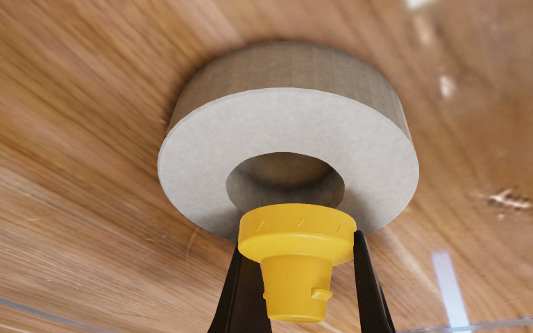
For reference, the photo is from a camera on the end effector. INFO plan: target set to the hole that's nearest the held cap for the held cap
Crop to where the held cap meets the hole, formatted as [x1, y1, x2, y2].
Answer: [170, 83, 420, 333]
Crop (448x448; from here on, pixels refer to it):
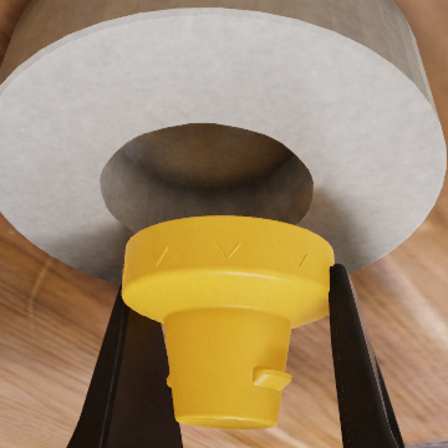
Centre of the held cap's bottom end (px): [228, 255]
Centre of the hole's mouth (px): [205, 195]
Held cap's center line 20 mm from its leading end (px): [226, 360]
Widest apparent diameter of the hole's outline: 214 px
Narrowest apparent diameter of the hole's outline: 127 px
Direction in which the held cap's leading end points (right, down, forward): [0.06, -0.87, 0.48]

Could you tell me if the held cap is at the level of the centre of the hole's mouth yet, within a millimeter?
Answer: No
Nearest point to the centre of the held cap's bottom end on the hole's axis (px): [203, 243]
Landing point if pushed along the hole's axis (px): [228, 208]
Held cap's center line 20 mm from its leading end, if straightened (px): [227, 354]

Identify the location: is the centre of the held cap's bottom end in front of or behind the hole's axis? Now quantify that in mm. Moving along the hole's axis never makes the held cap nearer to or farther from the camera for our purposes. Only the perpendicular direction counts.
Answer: 4 mm behind

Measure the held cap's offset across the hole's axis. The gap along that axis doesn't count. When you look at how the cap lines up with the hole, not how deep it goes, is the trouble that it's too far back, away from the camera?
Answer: Yes

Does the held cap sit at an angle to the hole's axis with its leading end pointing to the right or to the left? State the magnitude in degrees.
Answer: 0 degrees

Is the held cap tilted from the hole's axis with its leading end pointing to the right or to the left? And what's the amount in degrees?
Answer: 0 degrees

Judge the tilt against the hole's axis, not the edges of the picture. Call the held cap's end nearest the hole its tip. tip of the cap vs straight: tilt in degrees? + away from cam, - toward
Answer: -11°

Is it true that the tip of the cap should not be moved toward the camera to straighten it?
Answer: Yes
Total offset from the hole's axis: 6 mm
